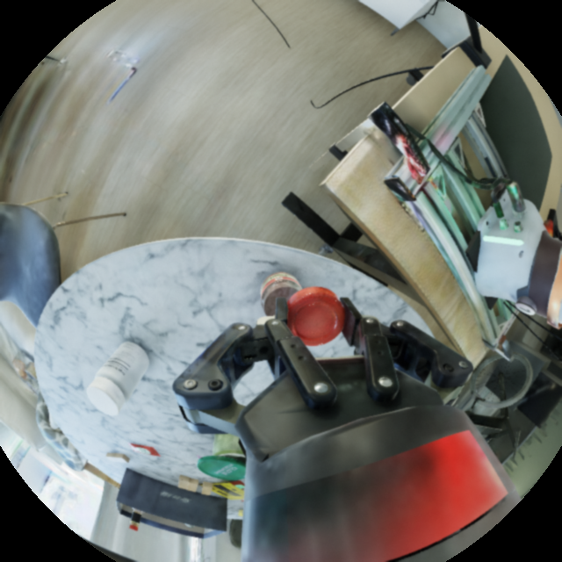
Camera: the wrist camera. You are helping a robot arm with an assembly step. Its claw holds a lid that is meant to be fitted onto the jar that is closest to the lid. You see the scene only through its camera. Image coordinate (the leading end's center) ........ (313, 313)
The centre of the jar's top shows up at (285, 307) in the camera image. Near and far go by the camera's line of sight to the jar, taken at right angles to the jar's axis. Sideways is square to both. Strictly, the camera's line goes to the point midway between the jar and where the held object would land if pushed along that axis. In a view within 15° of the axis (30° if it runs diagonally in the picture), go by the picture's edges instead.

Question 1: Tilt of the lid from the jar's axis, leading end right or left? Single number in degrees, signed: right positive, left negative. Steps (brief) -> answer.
Leading end at (313, 313)
10 mm back along its center line: (315, 320)
If it were straight, that would be at (316, 319)
The difference has a component of 2.0 px left
At about 1.41 px/mm, that's 2.0 / 1.41 = 1.4 mm
Its tail end leans asin(1.4 / 10) = 8° that way, so its leading end points right
So: 8

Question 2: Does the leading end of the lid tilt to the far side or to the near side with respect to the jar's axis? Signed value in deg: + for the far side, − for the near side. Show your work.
If it were straight, the lid would be seen about 29° from end-on
It's seen about 32° from end-on
Its tail end leans 32 - 29 = 3° to the far side, so its leading end points to the near side
So: -3

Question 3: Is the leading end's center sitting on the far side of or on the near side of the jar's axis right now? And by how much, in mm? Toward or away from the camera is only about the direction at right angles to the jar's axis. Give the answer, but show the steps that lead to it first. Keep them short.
Leading end at (313, 313), jar at (285, 307)
Gap along the axis ≈ 44.7 mm
Pushed straight on, it lands at (301, 293)
Its miss has a component of 5.9 px to the near side
Scale that way ≈ 0.98 px/mm
Offset = 5.9 / 0.98 = 6.0 mm
So: 6.0 mm to the near side
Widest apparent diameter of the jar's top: 42 px
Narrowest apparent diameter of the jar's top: 38 px
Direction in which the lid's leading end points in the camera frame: [0.00, -0.38, 0.92]
